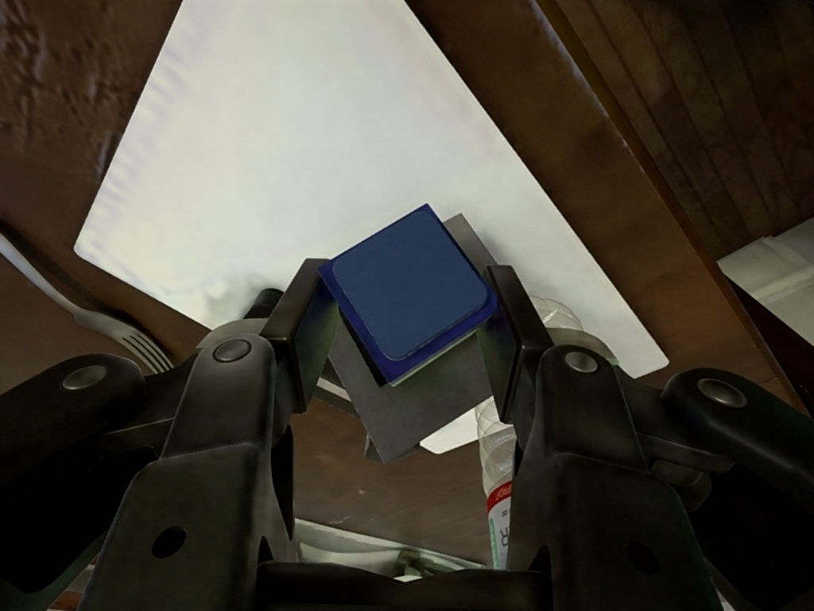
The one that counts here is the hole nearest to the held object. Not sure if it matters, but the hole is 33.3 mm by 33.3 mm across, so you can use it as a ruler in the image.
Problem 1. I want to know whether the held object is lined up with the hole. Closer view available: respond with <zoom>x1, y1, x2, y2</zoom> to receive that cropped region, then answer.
<zoom>300, 150, 540, 390</zoom>
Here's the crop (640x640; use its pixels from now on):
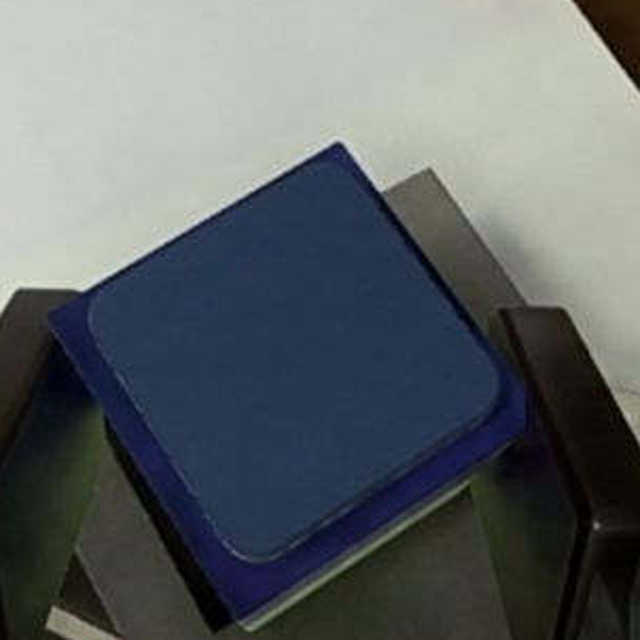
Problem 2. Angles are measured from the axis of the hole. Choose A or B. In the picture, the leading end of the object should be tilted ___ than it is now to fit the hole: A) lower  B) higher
A
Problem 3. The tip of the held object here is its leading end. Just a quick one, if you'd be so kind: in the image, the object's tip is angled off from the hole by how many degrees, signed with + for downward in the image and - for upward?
-3°
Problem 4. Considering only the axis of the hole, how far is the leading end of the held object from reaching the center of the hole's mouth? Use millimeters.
Unclear from nearly end-on: about 0 to 4 mm. A look from the side would settle it.
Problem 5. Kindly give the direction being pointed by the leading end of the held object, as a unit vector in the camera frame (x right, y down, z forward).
[-0.01, 0.25, 0.97]
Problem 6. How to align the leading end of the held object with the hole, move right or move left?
left
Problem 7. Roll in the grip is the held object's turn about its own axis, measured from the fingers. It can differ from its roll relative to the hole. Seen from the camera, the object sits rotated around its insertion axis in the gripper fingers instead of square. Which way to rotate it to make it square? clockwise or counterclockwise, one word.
clockwise
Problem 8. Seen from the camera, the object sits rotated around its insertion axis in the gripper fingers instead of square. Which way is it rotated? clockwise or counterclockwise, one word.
counterclockwise
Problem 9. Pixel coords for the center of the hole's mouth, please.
[261, 453]
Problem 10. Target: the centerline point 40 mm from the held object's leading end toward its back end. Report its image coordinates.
[292, 358]
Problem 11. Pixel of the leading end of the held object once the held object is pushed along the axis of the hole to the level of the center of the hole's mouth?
[286, 457]
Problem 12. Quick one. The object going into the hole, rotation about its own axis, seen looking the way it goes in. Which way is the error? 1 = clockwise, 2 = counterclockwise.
2
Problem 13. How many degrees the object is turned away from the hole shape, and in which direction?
3° counterclockwise
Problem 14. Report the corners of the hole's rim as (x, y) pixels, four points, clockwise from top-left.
[86, 407], [306, 290], [440, 499], [210, 635]
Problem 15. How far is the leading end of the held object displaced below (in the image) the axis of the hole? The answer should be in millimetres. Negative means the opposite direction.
0.6
